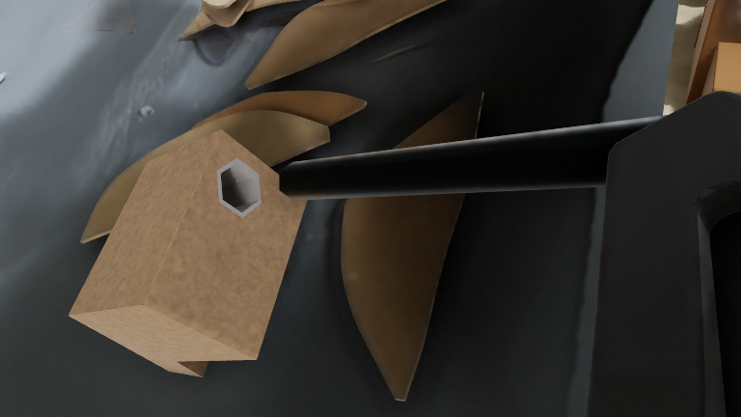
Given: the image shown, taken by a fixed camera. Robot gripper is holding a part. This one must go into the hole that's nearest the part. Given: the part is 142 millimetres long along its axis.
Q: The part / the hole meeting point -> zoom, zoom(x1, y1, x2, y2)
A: zoom(190, 90, 400, 300)
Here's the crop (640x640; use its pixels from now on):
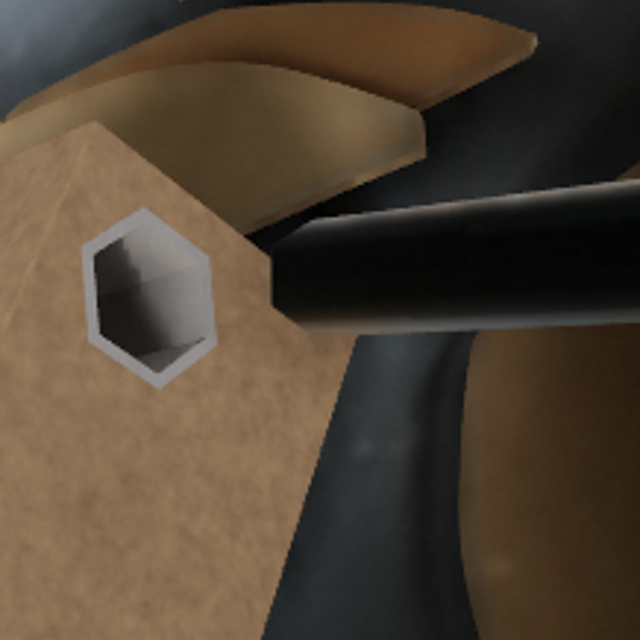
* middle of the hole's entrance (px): (151, 297)
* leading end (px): (307, 278)
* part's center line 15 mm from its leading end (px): (435, 268)
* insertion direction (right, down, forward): [-0.77, 0.18, 0.61]
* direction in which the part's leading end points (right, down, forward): [-0.71, 0.02, 0.71]
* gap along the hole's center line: 13 mm
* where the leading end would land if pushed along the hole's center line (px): (199, 312)
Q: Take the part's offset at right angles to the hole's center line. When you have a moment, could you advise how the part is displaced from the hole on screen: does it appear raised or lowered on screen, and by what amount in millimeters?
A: Lowered, 2 mm
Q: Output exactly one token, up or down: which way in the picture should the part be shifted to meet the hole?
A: up
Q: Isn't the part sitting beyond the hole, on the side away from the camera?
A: Yes
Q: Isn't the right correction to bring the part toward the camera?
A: Yes
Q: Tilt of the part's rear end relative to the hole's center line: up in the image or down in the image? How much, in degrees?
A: 7° down
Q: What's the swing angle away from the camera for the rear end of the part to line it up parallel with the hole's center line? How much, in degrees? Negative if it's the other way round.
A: 9
